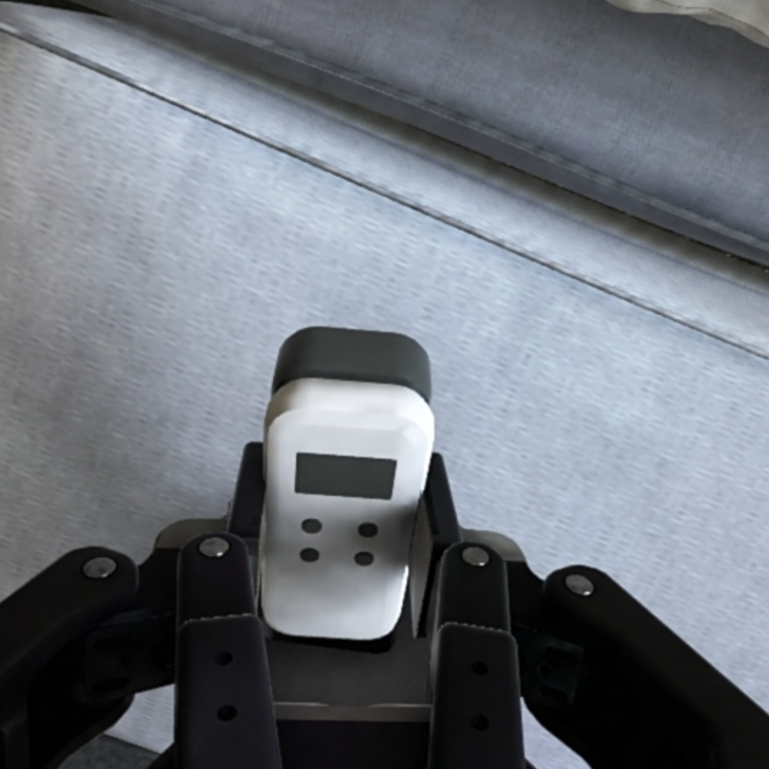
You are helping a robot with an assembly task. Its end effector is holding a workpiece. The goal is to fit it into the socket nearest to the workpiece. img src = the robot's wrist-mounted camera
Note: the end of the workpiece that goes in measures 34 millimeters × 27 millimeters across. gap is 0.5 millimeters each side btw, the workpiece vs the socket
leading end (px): (332,594)
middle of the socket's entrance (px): (333,600)
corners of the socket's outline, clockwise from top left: (279,551), (401,567), (393,656), (256,638)
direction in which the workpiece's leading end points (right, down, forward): [-0.11, 0.82, 0.55]

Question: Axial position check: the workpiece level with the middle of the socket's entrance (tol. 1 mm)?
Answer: no
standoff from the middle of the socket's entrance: 6.3 mm
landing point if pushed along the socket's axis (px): (330,610)
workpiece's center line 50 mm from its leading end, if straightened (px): (345,447)

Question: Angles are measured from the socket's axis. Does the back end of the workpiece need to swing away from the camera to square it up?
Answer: Yes

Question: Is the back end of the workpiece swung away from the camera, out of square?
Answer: No

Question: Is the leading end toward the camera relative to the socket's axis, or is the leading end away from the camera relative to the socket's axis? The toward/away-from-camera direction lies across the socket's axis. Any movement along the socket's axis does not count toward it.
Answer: toward

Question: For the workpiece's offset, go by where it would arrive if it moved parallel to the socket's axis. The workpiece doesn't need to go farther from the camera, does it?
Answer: Yes, it does.

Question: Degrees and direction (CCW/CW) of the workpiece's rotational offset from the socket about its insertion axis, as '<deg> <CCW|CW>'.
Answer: 4 CCW

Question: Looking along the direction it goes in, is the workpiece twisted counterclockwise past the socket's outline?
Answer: Yes.

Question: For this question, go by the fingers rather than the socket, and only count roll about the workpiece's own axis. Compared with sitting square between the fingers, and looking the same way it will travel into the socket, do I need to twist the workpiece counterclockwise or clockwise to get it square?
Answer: counterclockwise

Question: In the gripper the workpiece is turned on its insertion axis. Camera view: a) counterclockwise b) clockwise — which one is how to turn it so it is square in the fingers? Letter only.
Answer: a
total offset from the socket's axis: 3.1 mm
